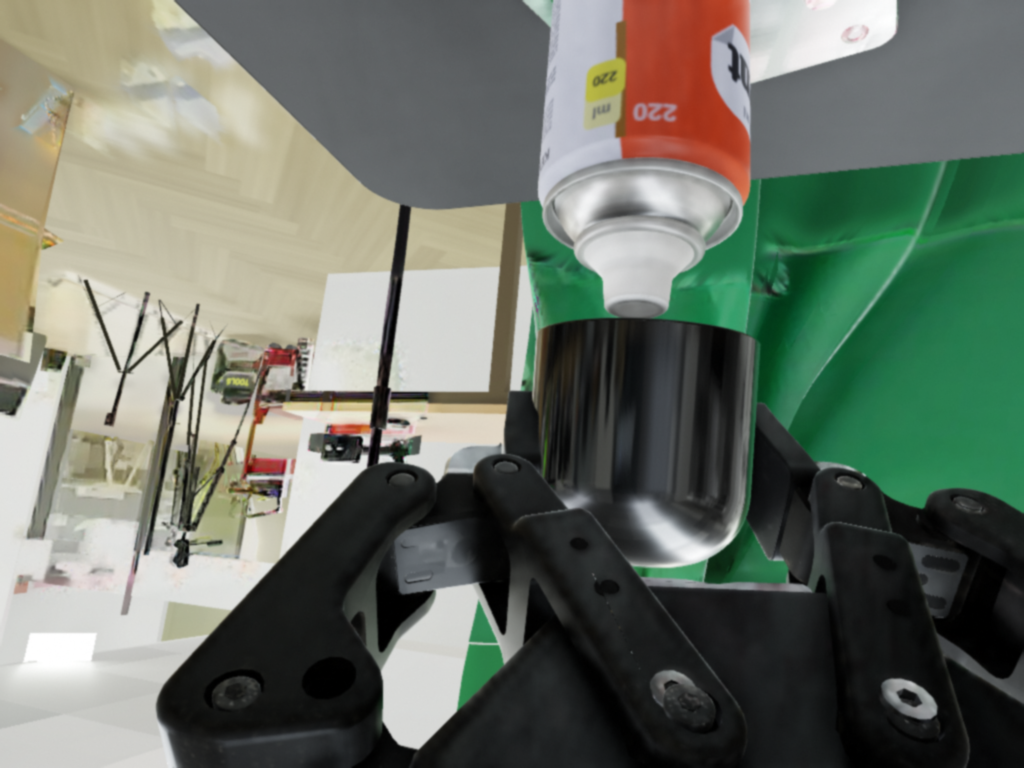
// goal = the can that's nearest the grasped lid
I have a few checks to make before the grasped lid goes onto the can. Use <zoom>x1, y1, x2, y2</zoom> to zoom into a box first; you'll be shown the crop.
<zoom>500, 200, 900, 600</zoom>
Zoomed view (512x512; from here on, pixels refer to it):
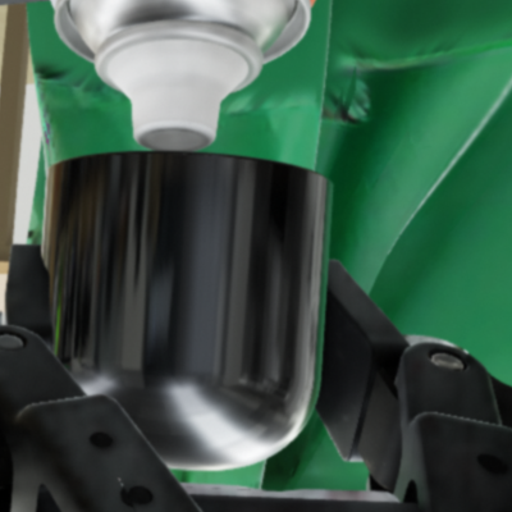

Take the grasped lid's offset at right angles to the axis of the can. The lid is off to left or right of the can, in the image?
Right

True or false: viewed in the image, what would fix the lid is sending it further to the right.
False

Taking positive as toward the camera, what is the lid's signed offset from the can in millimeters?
-2.1 mm

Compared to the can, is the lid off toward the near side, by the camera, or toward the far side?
Toward the far side, 2.1 mm.

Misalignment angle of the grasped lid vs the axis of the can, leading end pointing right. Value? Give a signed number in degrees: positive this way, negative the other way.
+1

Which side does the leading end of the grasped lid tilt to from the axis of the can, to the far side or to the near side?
Near side

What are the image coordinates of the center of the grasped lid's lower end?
(185, 181)

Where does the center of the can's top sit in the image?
(173, 140)

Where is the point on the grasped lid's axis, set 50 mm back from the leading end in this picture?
(168, 446)

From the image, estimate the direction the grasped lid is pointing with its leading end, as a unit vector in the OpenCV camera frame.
[0.09, -0.99, 0.11]

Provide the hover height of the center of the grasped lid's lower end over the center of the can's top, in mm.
7.5 mm

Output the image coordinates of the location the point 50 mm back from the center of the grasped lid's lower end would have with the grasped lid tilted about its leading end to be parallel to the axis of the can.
(175, 449)

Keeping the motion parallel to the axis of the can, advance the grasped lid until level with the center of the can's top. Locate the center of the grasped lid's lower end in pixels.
(186, 144)
